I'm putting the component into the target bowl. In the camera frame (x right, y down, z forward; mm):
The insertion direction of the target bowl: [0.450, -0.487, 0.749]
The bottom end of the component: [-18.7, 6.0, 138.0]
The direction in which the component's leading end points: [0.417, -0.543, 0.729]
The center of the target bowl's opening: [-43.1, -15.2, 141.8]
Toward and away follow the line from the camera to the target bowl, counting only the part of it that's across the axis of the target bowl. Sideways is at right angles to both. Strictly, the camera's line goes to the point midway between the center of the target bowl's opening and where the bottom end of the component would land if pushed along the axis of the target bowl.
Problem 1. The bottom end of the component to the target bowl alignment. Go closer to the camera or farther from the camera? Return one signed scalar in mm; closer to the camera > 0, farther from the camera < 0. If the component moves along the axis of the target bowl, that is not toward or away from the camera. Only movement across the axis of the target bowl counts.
-10.7

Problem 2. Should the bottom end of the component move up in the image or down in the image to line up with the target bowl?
up

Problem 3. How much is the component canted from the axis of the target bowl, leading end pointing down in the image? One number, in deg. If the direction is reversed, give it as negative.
-3.8
